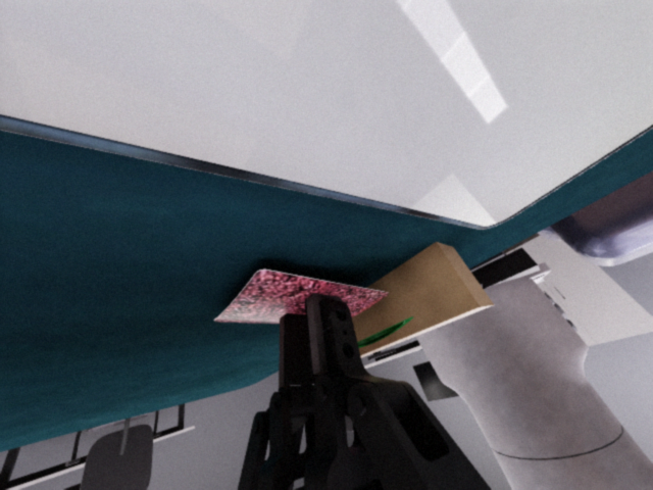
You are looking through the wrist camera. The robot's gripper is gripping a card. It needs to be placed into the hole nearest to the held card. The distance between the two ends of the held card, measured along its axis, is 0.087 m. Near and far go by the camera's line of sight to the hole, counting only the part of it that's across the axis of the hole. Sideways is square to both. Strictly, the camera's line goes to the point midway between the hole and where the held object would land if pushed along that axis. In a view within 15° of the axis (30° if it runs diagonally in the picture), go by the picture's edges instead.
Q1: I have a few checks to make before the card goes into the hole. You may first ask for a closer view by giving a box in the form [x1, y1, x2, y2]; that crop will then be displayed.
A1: [170, 170, 490, 490]
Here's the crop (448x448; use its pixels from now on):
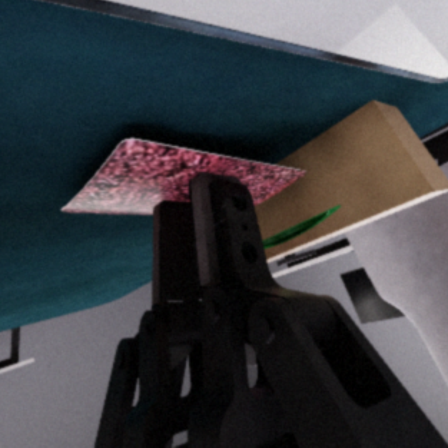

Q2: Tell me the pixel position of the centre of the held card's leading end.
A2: (265, 198)

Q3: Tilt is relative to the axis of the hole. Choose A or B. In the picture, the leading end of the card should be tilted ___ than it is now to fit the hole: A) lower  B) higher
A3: B

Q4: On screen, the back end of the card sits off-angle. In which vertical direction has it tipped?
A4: Up

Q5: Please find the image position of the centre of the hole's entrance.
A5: (284, 236)

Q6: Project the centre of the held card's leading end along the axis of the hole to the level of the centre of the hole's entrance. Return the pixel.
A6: (281, 196)

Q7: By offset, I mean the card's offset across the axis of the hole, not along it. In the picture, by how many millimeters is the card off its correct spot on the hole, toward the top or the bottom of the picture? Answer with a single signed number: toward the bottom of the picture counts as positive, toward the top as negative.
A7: -19 mm

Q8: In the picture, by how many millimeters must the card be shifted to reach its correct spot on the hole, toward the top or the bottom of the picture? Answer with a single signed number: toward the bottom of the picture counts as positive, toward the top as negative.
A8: +19 mm

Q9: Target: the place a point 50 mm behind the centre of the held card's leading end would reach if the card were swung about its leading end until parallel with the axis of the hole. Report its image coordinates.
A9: (181, 205)

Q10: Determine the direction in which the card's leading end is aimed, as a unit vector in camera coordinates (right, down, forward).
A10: [0.76, 0.24, 0.60]

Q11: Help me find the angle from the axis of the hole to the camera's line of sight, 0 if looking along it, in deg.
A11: 39.7°

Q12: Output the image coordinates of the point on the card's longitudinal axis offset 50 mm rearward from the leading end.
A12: (181, 191)
